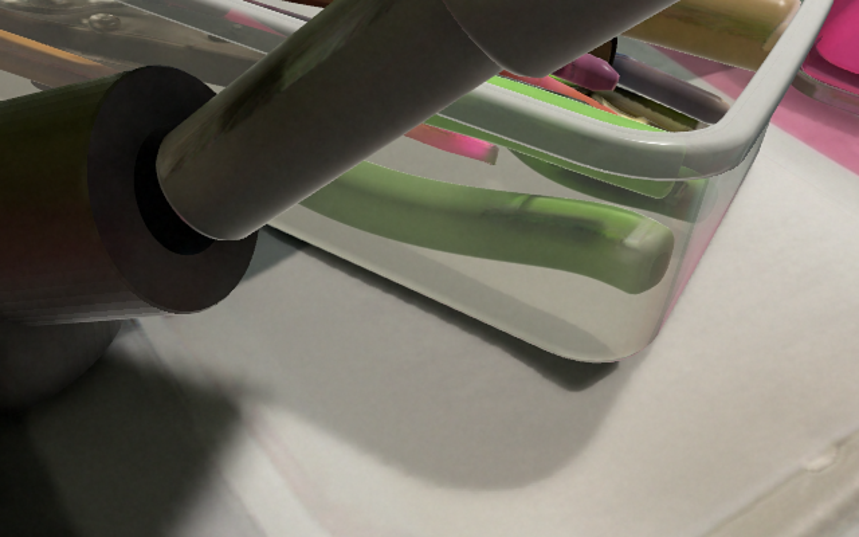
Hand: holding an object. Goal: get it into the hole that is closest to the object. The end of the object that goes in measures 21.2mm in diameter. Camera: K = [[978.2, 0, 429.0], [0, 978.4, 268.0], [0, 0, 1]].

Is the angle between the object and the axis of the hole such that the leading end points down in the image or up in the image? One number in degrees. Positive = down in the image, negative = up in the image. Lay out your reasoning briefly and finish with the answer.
Leading end at (204, 188)
50 mm back along its center line: (435, 19)
If it were straight, that would be at (476, 146)
The difference has a component of 132.6 px up in the image
At about 7.23 px/mm, that's 132.6 / 7.23 = 18.3 mm
Its rear end leans asin(18.3 / 50) = 21° that way, so its leading end points down in the image
Final answer: 21
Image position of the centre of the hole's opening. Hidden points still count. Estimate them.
(183, 189)
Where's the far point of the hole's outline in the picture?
(225, 183)
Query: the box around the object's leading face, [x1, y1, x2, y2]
[152, 133, 252, 244]
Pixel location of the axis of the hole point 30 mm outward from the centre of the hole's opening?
(331, 166)
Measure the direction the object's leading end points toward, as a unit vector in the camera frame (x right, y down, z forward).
[-0.76, 0.43, 0.48]
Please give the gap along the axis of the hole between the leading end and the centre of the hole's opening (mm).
4.5
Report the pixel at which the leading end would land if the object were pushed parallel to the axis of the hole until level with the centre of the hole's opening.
(183, 191)
